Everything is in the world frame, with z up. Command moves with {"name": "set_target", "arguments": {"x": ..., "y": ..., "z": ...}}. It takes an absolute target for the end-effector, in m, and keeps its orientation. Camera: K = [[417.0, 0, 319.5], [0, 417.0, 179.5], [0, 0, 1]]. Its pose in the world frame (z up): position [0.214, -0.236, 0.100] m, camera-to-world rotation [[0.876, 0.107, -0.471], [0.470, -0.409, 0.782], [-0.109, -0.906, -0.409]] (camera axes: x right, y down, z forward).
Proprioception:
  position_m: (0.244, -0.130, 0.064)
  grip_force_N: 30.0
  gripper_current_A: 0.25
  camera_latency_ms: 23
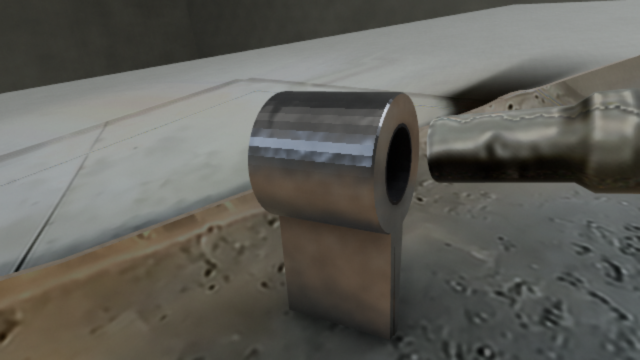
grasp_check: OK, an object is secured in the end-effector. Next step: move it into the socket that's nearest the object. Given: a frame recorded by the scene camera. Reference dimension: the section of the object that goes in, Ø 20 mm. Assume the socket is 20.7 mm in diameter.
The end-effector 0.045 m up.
{"name": "set_target", "arguments": {"x": 0.244, "y": -0.130, "z": 0.109}}

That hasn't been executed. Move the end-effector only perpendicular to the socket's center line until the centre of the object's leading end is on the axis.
{"name": "set_target", "arguments": {"x": 0.244, "y": -0.135, "z": 0.061}}
